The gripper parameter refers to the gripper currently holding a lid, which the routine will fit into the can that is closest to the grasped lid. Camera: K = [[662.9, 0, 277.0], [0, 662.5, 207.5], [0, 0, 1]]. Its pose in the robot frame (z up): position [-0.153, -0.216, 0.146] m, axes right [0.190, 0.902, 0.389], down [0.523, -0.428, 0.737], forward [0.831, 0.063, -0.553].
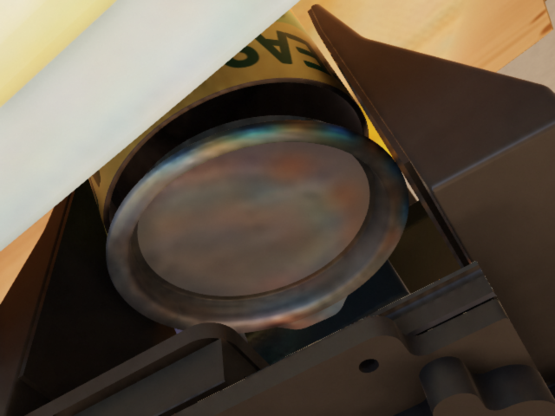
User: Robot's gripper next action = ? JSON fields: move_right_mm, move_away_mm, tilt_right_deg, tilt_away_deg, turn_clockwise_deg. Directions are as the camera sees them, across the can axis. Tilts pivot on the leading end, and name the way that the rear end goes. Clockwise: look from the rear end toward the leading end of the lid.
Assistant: {"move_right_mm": 0.5, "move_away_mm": -1.6, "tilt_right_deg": 7, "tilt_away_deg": 8, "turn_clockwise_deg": 0}
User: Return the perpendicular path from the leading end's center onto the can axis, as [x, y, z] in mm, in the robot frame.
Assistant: [-1.6, 0.4, 0.0]
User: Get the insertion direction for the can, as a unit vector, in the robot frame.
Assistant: [0.00, 0.00, -1.00]
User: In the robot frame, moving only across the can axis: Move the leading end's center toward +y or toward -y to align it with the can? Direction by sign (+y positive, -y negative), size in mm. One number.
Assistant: +0.4
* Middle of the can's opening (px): (243, 189)
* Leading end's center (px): (255, 217)
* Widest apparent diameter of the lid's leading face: 261 px
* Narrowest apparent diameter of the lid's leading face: 173 px
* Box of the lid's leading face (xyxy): [124, 114, 377, 297]
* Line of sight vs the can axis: 53.7°
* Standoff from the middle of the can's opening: 7.3 mm
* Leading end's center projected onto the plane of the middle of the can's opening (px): (244, 194)
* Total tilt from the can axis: 11.0°
